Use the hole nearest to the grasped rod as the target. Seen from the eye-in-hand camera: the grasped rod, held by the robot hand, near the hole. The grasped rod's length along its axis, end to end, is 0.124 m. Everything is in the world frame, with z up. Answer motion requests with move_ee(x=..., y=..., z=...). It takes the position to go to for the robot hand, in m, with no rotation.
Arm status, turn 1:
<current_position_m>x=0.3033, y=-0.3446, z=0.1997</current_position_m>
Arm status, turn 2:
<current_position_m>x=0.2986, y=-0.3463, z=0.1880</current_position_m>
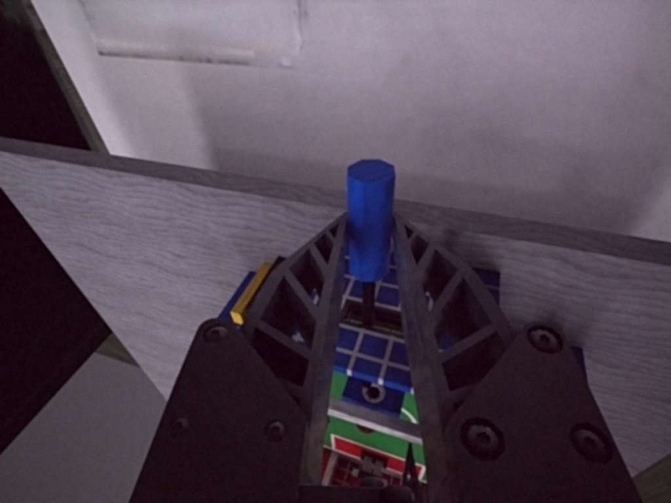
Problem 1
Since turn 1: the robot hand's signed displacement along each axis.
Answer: x=-0.0047, y=-0.0017, z=-0.0117
